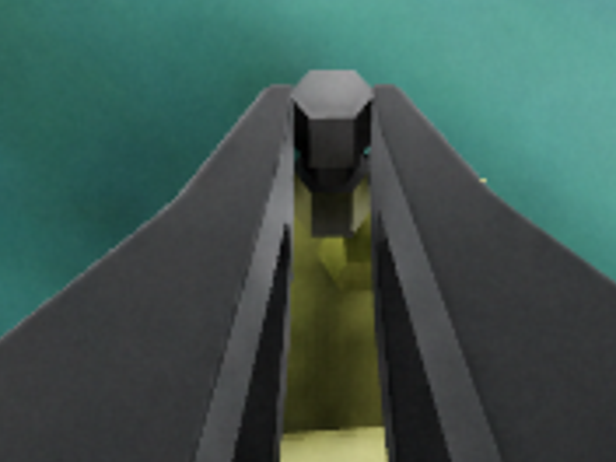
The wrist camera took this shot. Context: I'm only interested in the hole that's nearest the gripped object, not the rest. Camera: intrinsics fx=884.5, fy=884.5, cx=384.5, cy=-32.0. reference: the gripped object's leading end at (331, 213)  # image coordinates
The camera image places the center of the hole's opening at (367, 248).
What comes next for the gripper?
Tilt the gripped object's back end 4 degrees left and 8 degrees towards the camera, pivoting on its leading end. Shift the gripped object 4.2 mm right and 3.4 mm towards the camera. Then guide it straight in.
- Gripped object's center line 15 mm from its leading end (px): (331, 122)
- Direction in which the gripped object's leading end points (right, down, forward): [-0.04, 0.86, 0.51]
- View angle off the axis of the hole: 34 degrees
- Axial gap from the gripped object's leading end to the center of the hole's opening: 3.4 mm
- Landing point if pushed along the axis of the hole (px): (332, 229)
